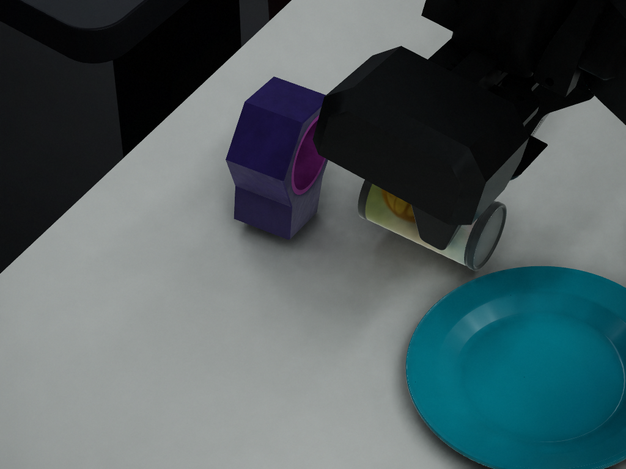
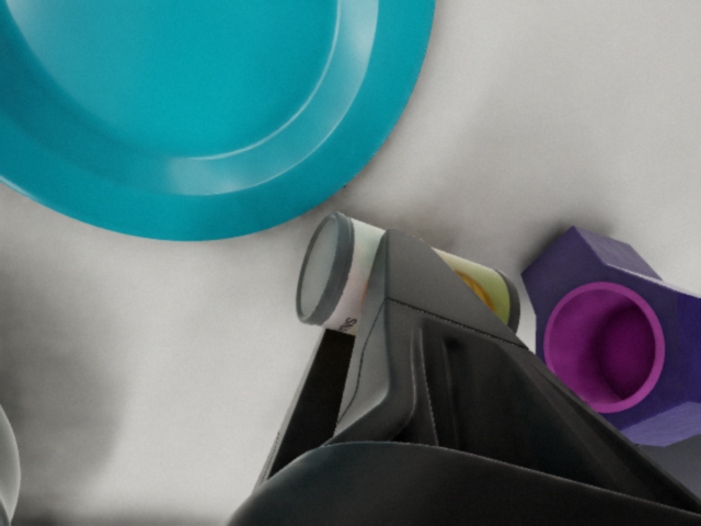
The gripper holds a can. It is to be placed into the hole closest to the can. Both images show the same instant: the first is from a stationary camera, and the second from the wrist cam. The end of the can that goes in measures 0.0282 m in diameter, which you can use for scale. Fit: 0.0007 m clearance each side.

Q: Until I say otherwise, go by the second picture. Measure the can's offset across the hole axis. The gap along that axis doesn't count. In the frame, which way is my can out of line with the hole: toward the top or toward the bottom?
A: top
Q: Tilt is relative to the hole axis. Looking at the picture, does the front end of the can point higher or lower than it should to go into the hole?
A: lower
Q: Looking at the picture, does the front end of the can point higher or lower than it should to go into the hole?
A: lower
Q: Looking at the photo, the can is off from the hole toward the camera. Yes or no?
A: No
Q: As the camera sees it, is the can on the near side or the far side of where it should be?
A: the far side
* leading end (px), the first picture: (375, 184)
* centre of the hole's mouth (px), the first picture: (312, 154)
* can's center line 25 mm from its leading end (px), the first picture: (431, 209)
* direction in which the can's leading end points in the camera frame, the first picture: [-0.85, -0.39, 0.35]
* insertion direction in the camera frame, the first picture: [-0.88, -0.34, 0.33]
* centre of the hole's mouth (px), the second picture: (595, 344)
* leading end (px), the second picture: (482, 317)
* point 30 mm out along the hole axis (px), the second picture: (504, 325)
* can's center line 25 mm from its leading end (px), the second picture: (407, 295)
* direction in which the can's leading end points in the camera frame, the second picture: [0.90, 0.27, 0.34]
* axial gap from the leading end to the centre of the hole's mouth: 23 mm
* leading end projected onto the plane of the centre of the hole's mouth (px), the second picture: (544, 330)
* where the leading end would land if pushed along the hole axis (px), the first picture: (323, 165)
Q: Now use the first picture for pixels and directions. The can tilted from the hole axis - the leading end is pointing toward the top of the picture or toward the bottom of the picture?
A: up
